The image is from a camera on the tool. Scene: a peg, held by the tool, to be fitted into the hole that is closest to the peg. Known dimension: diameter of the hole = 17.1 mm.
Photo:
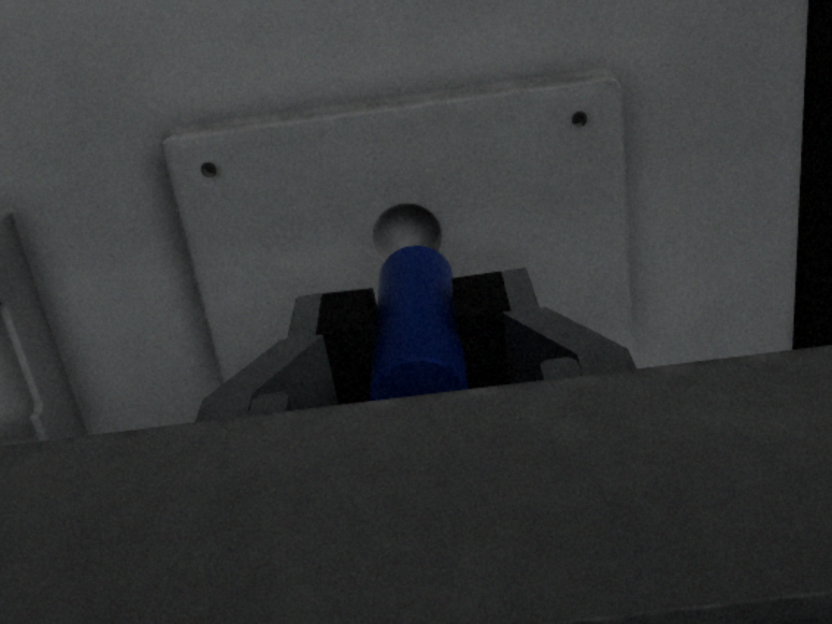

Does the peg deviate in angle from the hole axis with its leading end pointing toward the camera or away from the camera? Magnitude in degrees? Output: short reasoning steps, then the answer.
Leading end at [416, 279]
30 mm back along its center line: [418, 345]
If it were straight, that would be at [419, 339]
The difference has a component of 6.1 px away from the camera
At about 4.89 px/mm, that's 6.1 / 4.89 = 1.2 mm
Its tail end leans asin(1.2 / 30) = 2° that way, so its leading end points toward the camera
Final answer: 2 degrees toward

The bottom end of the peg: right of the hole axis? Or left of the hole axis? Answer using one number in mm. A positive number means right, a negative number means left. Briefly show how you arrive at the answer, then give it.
Leading end at [416, 279], hole at [407, 237]
Gap along the axis ≈ 28.5 mm
Pushed straight in, it lands at [413, 237]
Its miss has a component of 6.6 px right
Scale that way ≈ 3.96 px/mm
Offset = 6.6 / 3.96 = 1.7 mm
Final answer: +1.7
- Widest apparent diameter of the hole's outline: 68 px
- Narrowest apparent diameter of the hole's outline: 64 px
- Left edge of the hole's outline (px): [372, 238]
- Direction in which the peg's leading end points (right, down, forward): [-0.03, -0.40, 0.91]
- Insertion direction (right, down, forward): [-0.04, -0.37, 0.93]
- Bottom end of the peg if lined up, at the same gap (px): [408, 278]
